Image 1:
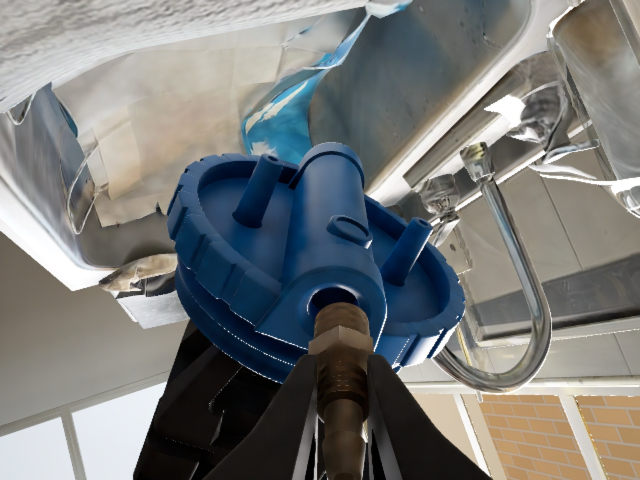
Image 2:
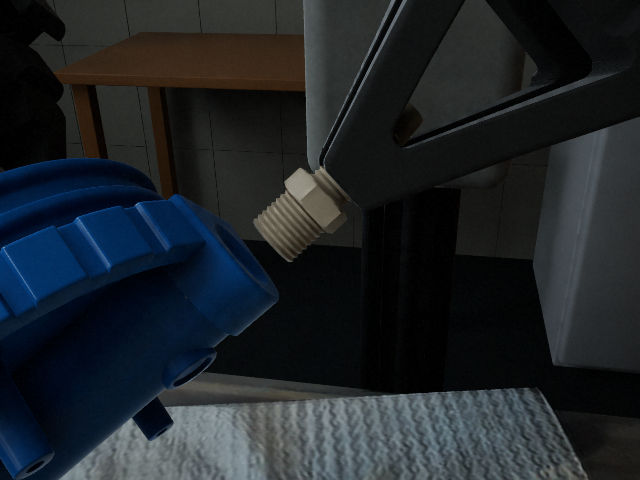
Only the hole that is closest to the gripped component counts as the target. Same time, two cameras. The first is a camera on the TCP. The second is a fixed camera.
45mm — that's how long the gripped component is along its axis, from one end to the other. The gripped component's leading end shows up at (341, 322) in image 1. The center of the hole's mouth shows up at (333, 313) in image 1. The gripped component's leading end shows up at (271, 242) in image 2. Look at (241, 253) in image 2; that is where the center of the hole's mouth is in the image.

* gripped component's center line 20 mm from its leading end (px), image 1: (342, 380)
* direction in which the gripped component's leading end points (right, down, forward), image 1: [0.02, -0.48, 0.88]
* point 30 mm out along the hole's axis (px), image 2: (339, 169)
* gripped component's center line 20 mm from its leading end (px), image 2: (335, 183)
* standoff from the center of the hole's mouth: 7 mm
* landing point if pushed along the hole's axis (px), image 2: (247, 262)
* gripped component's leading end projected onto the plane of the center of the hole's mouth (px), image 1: (340, 306)

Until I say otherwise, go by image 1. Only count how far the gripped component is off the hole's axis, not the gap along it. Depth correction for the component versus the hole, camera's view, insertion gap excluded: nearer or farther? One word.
farther

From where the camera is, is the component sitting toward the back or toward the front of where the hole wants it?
front

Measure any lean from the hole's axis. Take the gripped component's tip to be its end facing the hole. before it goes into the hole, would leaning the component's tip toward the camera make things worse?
yes

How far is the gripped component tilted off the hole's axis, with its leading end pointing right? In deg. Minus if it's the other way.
1
